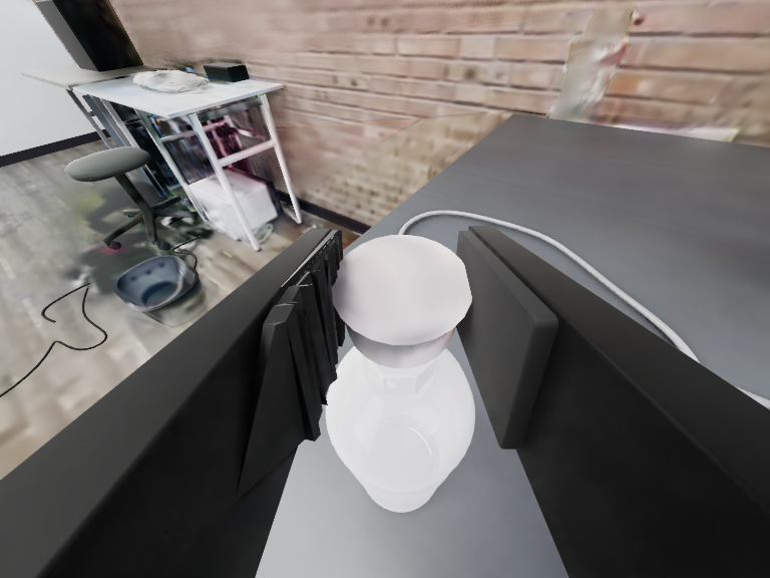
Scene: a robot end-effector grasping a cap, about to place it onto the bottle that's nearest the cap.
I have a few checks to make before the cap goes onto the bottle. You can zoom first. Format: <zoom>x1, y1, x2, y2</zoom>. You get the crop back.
<zoom>350, 220, 540, 410</zoom>
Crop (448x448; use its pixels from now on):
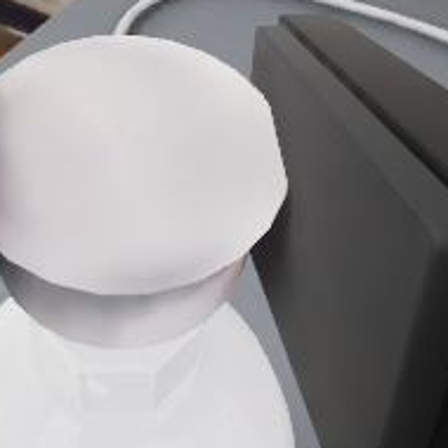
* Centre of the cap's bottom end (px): (118, 228)
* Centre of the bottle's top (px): (115, 291)
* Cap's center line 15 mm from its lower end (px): (119, 153)
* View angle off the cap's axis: 32°
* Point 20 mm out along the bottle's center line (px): (114, 203)
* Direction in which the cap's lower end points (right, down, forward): [0.03, 0.62, 0.79]
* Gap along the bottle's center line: 15.5 mm
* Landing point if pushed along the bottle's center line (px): (118, 293)
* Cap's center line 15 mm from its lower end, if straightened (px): (118, 145)
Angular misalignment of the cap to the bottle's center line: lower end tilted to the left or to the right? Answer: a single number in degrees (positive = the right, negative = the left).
-1
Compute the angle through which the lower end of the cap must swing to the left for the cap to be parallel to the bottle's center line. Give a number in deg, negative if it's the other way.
-1
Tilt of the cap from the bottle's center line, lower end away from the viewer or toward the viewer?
Away
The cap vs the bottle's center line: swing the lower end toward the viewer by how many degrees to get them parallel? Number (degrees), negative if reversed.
4
